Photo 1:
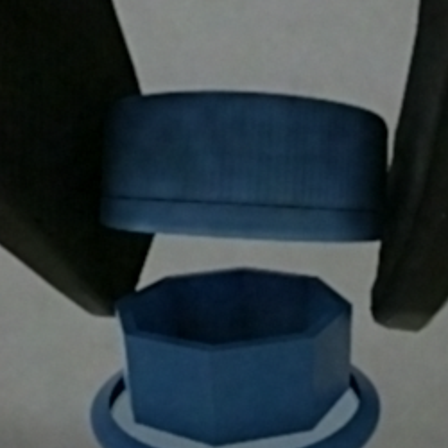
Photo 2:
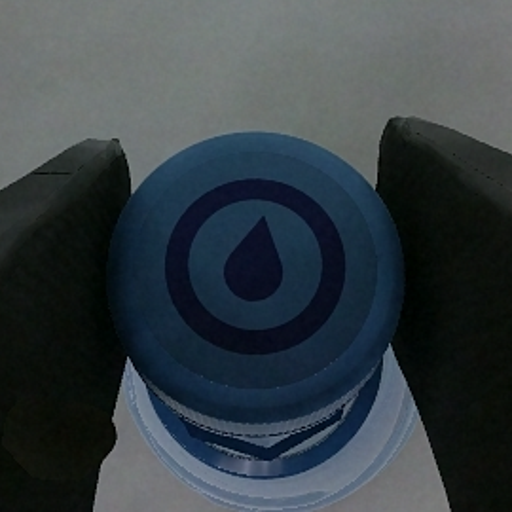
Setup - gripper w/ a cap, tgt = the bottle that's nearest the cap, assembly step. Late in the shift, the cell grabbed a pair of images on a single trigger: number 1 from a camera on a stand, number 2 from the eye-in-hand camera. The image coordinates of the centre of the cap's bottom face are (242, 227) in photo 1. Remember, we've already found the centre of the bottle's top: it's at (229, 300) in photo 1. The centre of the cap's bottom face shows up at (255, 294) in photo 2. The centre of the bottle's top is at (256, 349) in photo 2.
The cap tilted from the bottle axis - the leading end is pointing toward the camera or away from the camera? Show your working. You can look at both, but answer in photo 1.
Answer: If it were straight, the cap would be seen about 77° from end-on
It's seen about 86° from end-on
Its back end leans 86 - 77 = 9° away from the camera, so its leading end points toward the camera
Answer: toward

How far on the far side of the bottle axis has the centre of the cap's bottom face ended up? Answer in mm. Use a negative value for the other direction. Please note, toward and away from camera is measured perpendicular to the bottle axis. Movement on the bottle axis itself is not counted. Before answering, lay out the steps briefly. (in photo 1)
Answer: Leading end at (242, 227), bottle at (229, 300)
Gap along the axis ≈ 6.5 mm
Pushed straight on, it lands at (245, 282)
Its miss has a component of 17.3 px away from the camera
Scale that way ≈ 2.96 px/mm
Offset = 17.3 / 2.96 = 5.8 mm
Answer: +5.8
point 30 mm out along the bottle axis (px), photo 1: (207, 8)
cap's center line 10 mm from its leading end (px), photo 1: (246, 137)
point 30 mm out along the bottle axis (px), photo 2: (234, 351)
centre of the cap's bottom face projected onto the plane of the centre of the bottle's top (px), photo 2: (258, 297)
